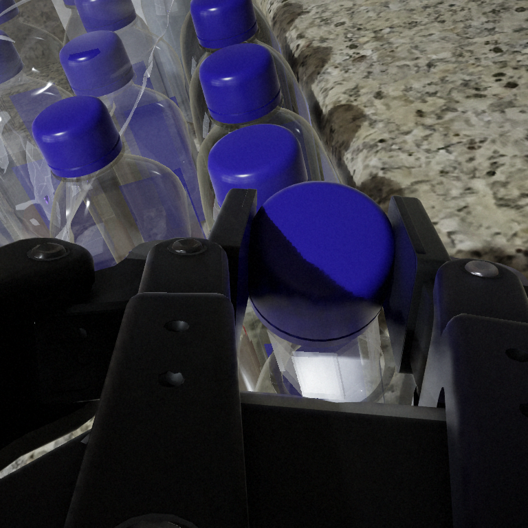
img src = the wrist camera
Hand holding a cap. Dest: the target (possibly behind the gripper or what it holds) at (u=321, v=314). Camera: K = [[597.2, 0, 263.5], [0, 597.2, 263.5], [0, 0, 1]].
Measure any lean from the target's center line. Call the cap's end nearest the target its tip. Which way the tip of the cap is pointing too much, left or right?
It points too much to the left.
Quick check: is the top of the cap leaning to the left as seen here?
No.
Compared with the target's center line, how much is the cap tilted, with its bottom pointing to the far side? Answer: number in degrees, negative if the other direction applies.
+16
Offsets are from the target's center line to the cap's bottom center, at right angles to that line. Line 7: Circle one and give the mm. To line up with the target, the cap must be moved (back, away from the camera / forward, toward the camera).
Forward, toward the camera, 2.8 mm
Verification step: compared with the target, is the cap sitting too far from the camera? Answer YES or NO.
YES
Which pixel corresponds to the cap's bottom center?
[315, 284]
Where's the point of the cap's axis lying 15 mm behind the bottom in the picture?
[320, 247]
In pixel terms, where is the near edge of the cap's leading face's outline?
[326, 347]
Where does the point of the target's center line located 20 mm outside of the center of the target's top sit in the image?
[307, 252]
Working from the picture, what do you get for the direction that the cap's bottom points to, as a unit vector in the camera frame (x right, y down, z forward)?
[0.01, 0.52, 0.85]
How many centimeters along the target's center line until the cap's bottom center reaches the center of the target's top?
0.73 cm
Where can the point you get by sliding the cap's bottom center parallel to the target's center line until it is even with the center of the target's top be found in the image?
[320, 305]
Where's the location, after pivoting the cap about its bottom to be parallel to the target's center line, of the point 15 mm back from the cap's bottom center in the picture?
[305, 234]
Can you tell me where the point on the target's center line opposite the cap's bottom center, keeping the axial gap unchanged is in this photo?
[316, 293]
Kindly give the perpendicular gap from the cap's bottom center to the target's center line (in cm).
0.28
